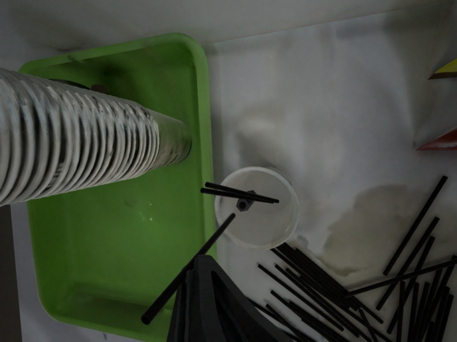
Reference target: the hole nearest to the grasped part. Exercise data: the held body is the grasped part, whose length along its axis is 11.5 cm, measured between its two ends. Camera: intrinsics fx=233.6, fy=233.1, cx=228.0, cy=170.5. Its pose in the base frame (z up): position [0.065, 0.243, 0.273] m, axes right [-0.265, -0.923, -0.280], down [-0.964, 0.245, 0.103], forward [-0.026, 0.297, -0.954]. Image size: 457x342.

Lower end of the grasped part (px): (233, 215)
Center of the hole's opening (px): (242, 205)
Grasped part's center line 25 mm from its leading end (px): (223, 227)
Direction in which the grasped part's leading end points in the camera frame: [0.31, -0.17, 0.94]
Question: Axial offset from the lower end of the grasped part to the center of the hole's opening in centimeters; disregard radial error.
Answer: Can't tell exactly at this size: probably 3.20 to 5.60 cm. A closer look would help.
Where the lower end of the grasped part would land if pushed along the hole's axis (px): (242, 205)
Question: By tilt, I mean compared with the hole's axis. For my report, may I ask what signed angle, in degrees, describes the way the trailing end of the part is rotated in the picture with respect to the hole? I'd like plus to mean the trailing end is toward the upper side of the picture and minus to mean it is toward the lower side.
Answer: -4°
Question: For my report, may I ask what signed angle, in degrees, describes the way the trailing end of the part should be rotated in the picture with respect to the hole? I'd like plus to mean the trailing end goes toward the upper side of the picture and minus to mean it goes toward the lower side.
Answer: +4°
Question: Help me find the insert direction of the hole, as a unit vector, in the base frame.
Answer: [0.00, 0.00, -1.00]
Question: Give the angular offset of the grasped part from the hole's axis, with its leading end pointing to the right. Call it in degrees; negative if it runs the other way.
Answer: 2
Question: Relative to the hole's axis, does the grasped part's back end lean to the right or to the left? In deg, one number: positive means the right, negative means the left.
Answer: -2
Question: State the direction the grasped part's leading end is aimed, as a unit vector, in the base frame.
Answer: [0.05, -0.05, -1.00]
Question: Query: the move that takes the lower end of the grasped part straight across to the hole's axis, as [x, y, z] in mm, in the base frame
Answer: [-0.1, 0.0, 0.0]
